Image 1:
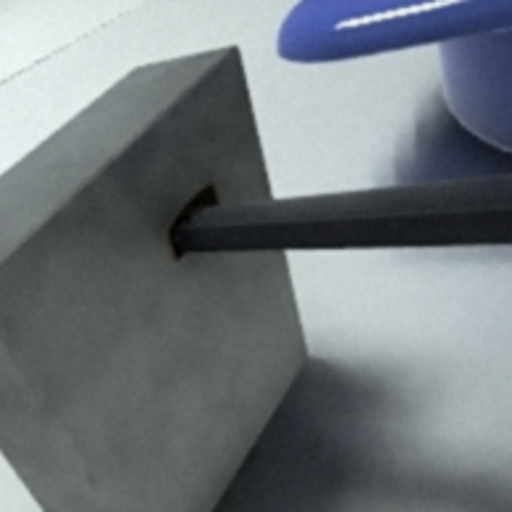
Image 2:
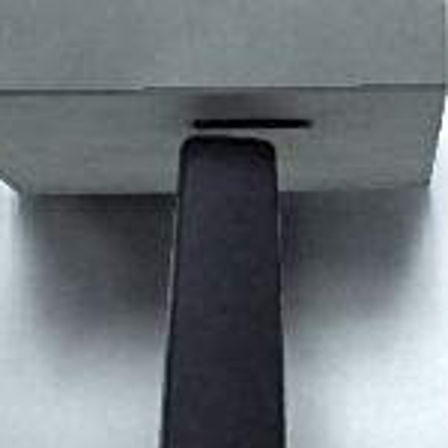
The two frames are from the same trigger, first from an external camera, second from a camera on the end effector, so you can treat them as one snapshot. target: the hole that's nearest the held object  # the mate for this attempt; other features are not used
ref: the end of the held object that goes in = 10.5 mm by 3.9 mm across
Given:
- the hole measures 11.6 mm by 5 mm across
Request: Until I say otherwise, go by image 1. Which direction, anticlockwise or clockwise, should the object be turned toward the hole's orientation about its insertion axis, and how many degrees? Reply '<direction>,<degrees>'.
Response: anticlockwise,16

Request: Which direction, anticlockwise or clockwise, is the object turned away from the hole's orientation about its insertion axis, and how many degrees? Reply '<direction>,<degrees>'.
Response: clockwise,16

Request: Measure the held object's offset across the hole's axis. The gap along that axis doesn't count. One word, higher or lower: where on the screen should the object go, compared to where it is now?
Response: higher

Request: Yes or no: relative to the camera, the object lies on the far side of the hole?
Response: No

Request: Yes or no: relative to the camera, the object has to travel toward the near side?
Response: No

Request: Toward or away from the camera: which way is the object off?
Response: Toward the camera

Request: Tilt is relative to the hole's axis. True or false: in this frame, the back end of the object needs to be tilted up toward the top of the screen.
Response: False

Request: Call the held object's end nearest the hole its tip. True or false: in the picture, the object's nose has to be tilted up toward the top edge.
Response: True

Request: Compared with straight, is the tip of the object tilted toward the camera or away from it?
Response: The tip is tilted 2° away from the camera.

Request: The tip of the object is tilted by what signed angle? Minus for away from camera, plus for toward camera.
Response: -2°

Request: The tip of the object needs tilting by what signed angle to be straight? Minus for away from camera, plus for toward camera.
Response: +2°
